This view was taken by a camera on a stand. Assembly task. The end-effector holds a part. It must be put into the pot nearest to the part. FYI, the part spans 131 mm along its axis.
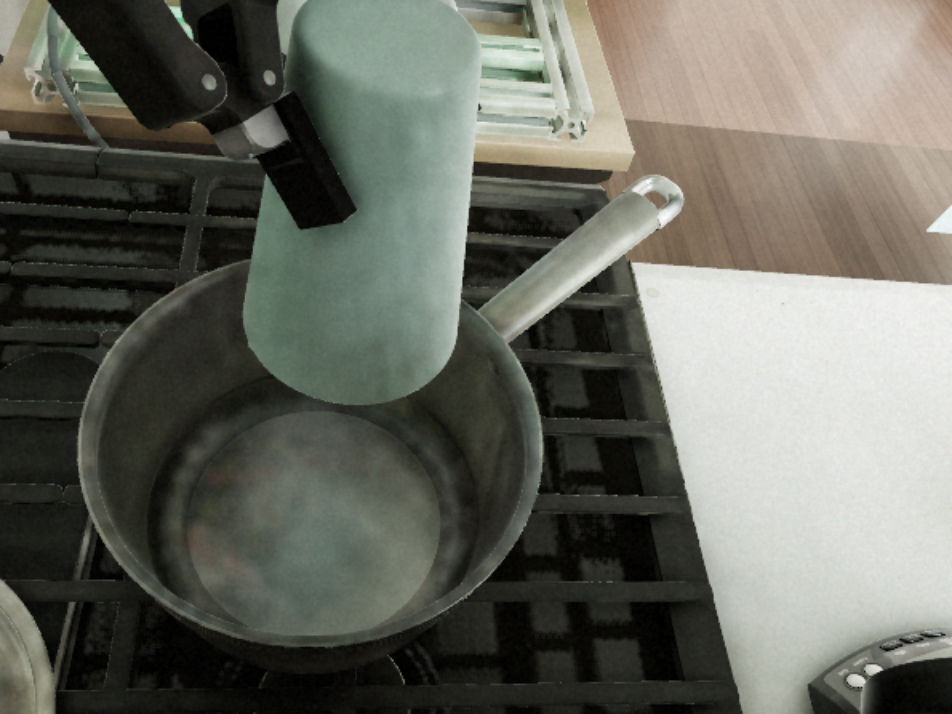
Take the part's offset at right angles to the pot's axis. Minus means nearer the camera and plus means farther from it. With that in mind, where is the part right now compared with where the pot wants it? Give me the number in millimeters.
+31.0 mm
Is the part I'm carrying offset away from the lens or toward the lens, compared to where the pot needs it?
It's offset away from the lens.
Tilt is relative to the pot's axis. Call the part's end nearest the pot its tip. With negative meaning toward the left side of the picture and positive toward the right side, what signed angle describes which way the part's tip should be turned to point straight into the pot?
+2°
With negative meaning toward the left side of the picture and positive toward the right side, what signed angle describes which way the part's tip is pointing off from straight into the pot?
-2°
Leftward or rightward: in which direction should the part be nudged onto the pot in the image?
Leftward
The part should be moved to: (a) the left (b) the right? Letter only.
a
